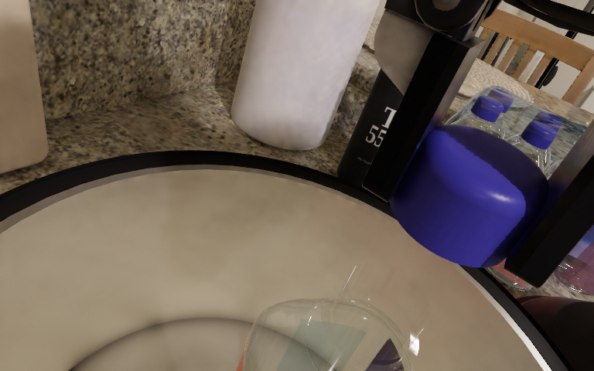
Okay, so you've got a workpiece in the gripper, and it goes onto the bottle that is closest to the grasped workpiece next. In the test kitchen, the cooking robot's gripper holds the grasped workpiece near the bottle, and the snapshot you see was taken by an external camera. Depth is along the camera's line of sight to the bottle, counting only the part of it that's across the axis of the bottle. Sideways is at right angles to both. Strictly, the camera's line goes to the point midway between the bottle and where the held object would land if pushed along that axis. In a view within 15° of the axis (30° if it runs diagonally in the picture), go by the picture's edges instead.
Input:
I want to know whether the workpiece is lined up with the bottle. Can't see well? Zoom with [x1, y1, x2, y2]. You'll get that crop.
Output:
[270, 81, 560, 371]
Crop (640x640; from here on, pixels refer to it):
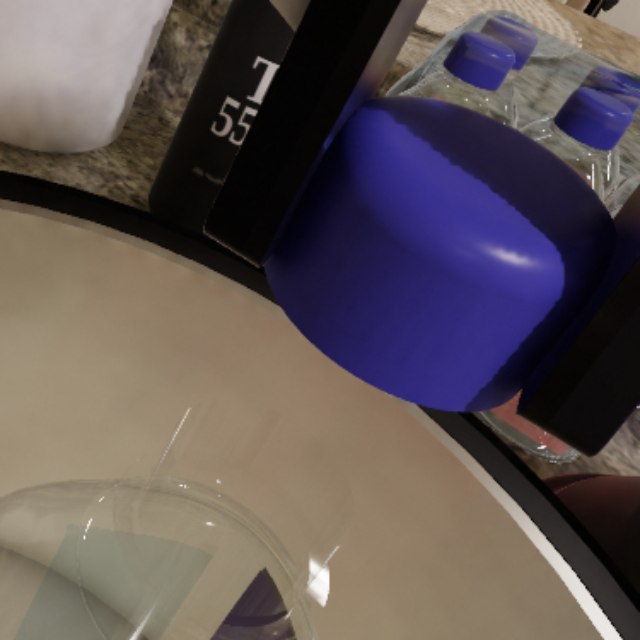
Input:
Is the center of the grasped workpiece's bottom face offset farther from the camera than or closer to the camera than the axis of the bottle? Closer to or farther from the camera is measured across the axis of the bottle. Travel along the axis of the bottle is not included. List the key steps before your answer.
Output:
Lower end at (392, 303), bottle at (263, 471)
Gap along the axis ≈ 30.3 mm
Pushed straight on, it lands at (279, 473)
Its miss has a component of 6.9 px farther from the camera
Scale that way ≈ 4.95 px/mm
Offset = 6.9 / 4.95 = 1.4 mm
=> Farther
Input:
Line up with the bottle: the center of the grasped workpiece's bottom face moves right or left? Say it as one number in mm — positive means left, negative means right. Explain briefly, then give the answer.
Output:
Lower end at (392, 303), bottle at (263, 471)
Gap along the axis ≈ 30.3 mm
Pushed straight on, it lands at (279, 473)
Its miss has a component of 14.3 px right
Scale that way ≈ 8.04 px/mm
Offset = 14.3 / 8.04 = 1.8 mm
=> 1.8
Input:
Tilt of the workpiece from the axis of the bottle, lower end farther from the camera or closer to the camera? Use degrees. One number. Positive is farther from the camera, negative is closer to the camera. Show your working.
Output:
Lower end at (392, 303)
20 mm back along its center line: (488, 164)
If it were straight, that would be at (488, 158)
The difference has a component of 5.2 px closer to the camera
At about 3.27 px/mm, that's 5.2 / 3.27 = 1.6 mm
Its back end leans asin(1.6 / 20) = 5° that way, so its lower end points farther from the camera
=> 5
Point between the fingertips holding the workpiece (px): (397, 303)
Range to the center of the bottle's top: 12.7 cm
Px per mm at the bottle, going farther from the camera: 5.0
